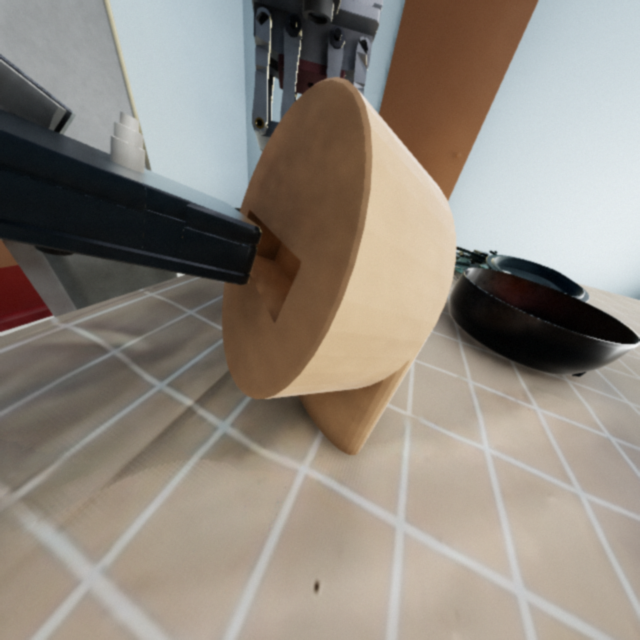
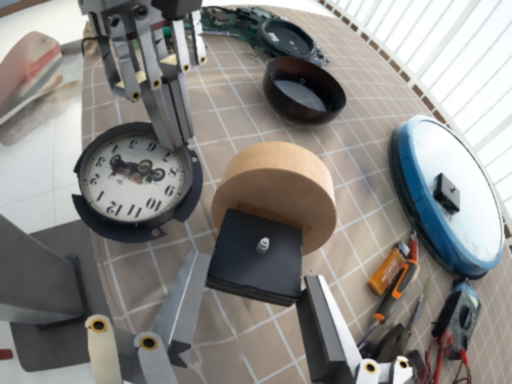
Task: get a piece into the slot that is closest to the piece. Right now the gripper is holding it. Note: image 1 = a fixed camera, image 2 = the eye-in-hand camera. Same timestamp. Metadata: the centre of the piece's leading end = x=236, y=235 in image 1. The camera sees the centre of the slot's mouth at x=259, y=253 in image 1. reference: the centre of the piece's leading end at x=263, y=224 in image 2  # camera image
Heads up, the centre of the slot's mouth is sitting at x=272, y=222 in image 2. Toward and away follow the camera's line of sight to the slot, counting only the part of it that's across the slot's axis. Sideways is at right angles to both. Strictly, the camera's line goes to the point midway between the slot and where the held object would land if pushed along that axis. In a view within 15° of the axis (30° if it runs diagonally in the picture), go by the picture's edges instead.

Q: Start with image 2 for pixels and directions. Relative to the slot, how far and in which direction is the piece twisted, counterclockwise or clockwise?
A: It's twisted 4° counterclockwise.

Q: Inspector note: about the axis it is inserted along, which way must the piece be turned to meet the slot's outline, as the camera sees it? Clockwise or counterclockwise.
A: clockwise

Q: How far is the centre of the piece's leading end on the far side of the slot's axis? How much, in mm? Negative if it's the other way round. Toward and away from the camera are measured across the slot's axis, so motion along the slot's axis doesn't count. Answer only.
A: -3.4

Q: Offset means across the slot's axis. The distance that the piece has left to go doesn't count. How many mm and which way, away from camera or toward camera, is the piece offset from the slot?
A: 3.4 mm toward the camera.

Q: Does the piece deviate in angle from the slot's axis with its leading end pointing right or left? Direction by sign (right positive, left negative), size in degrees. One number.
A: -1

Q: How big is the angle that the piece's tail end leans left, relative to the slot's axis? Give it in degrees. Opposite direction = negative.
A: -1

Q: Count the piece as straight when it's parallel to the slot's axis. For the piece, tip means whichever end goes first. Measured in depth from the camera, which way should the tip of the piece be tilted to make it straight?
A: Away from the camera

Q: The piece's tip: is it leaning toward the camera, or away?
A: toward

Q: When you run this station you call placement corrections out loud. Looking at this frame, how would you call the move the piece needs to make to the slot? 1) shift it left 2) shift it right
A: 2
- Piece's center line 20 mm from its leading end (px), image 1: x=164, y=211
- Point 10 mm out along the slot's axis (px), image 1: x=228, y=242
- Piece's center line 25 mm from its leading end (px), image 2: x=258, y=252
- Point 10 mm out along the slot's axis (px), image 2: x=271, y=231
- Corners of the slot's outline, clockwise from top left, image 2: x=239, y=200, x=313, y=227, x=302, y=241, x=232, y=216
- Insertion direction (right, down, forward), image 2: [0.15, -0.62, 0.77]
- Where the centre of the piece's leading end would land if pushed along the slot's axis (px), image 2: x=264, y=217
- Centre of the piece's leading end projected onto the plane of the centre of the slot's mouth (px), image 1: x=255, y=242
